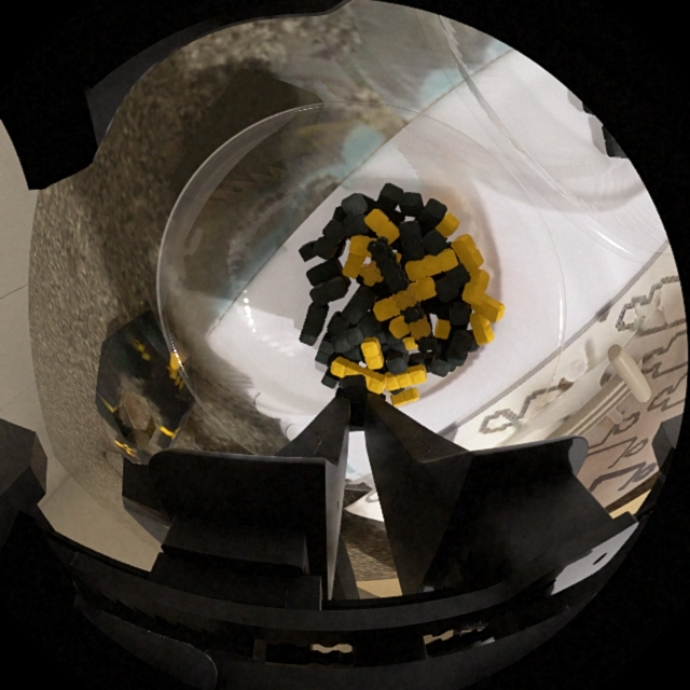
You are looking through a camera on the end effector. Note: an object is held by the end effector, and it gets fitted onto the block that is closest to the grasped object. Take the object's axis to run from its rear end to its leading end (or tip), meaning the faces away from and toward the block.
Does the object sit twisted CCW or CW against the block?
It sits twisted 15° CW.
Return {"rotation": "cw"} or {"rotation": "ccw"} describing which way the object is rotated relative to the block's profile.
{"rotation": "cw"}
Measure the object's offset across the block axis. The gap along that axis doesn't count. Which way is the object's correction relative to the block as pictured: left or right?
Right
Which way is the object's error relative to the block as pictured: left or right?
Left
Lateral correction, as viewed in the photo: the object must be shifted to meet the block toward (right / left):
Right
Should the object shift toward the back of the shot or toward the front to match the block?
Toward the front
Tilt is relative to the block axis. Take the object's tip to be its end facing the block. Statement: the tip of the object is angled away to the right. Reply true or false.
false
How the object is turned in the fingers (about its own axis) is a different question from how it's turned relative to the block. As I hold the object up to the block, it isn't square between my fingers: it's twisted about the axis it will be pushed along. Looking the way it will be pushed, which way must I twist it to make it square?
Clockwise
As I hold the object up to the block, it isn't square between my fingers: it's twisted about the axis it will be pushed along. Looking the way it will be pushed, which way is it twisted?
Counterclockwise
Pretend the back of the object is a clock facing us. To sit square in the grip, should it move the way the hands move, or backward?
It should move the way the hands move, 5°.
